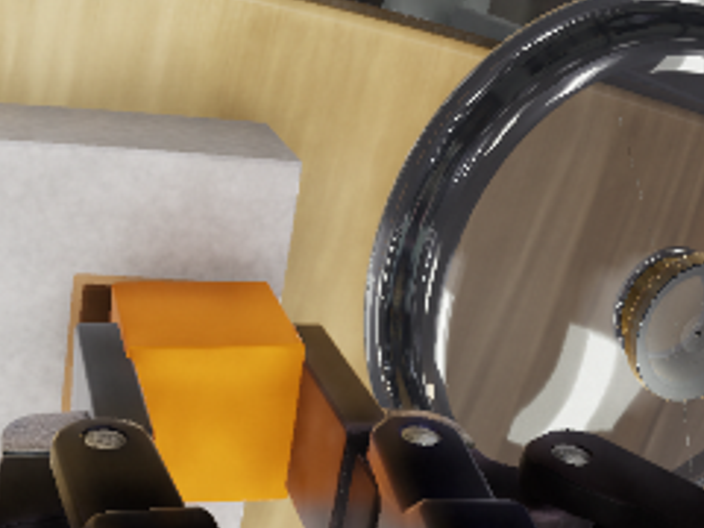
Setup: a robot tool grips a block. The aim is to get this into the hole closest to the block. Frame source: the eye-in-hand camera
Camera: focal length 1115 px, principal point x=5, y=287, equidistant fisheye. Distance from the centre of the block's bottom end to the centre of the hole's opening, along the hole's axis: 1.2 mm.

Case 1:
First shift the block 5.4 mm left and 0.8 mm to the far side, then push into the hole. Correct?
No. Turn the block 4 degrees clockwise, as seen from its rear end. Then make that move, and slide it straight in.

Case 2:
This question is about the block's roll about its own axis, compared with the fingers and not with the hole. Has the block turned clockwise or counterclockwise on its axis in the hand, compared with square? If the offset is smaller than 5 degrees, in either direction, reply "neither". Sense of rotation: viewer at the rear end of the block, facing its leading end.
neither

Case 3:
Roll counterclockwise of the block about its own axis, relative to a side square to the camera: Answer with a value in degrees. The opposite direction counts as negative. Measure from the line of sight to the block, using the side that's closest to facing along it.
-21
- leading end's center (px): x=186, y=354
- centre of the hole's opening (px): x=156, y=364
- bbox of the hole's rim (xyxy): [68, 283, 246, 438]
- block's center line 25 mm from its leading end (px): x=211, y=425
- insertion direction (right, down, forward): [0.00, -0.37, 0.93]
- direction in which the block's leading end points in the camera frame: [0.00, -0.37, 0.93]
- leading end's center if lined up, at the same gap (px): x=156, y=367
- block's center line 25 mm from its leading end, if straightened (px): x=210, y=426
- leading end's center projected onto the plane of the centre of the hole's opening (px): x=185, y=350
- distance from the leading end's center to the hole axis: 5.4 mm
